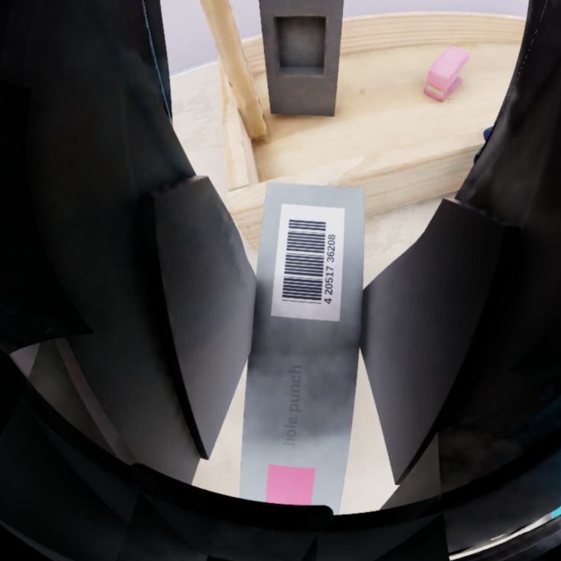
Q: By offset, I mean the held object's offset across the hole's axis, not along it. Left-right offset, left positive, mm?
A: -17.7 mm

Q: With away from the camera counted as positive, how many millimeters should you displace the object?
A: 2.1 mm

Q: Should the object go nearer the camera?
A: No

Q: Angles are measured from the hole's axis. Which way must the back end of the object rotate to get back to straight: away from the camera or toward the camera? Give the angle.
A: Toward the camera, 9°

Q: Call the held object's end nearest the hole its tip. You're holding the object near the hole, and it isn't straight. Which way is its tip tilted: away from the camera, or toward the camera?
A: toward

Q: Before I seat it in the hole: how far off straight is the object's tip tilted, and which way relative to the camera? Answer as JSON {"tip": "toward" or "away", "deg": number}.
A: {"tip": "toward", "deg": 9}

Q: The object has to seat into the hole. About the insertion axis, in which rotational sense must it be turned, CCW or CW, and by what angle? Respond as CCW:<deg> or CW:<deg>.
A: CCW:2

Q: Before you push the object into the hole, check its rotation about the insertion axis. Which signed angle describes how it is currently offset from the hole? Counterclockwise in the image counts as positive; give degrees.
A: -2°
